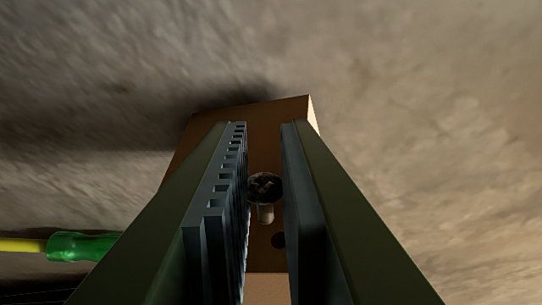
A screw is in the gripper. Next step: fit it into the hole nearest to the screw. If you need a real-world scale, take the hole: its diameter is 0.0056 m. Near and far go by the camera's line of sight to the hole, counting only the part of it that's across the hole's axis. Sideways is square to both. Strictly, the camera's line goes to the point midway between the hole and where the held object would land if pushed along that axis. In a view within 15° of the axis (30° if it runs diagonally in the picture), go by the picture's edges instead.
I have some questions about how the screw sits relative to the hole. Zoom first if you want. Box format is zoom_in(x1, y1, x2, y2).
zoom_in(210, 150, 340, 280)
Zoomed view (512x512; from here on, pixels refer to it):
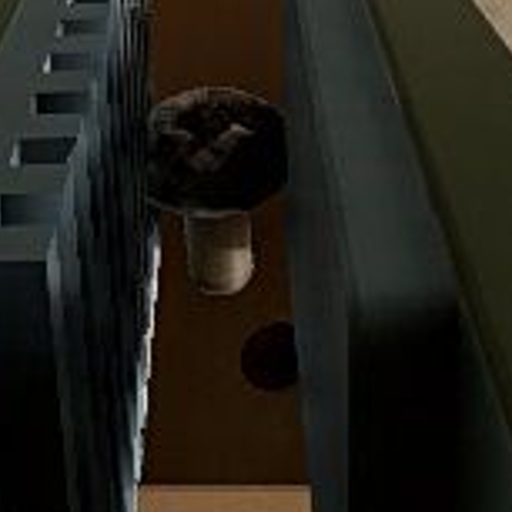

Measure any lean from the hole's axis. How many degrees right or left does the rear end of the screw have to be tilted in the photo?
15.8° left.

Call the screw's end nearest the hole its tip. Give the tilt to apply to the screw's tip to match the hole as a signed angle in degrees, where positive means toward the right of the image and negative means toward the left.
+15.8°

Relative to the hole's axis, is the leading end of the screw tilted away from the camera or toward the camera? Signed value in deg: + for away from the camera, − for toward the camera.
-1.7

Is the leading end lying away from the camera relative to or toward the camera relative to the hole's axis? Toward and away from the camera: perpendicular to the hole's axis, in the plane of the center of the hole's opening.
Toward

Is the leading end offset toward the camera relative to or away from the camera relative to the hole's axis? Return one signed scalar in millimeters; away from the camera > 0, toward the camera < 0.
-2.3
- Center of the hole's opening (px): (275, 356)
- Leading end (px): (221, 273)
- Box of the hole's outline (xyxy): [240, 322, 312, 390]
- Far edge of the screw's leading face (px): (209, 251)
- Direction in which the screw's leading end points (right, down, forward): [0.05, 0.80, 0.60]
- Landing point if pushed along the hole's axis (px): (281, 383)
